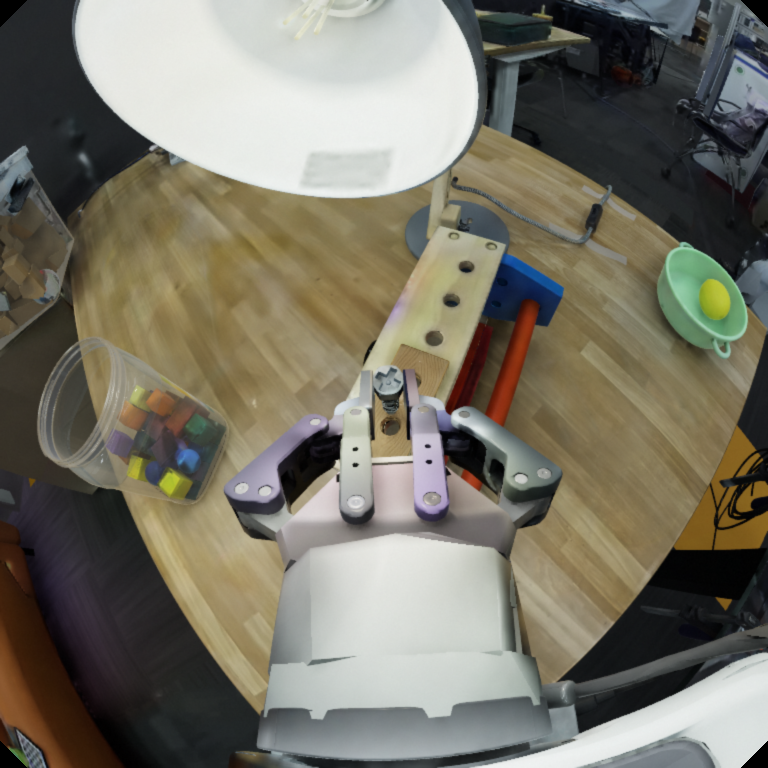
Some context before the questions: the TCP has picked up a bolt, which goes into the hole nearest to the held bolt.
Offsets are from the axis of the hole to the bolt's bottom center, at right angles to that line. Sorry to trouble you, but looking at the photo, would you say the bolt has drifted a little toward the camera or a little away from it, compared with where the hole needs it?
away
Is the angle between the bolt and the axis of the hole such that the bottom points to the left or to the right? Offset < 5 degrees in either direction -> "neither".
neither
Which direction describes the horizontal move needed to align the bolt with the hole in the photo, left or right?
Left
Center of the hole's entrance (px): [390, 426]
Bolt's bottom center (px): [391, 409]
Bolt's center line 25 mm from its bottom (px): [389, 396]
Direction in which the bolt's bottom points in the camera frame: [0.06, 0.40, 0.92]
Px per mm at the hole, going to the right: 1.4
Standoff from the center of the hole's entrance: 3.1 mm
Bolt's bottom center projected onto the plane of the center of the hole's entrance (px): [391, 410]
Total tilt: 4 degrees
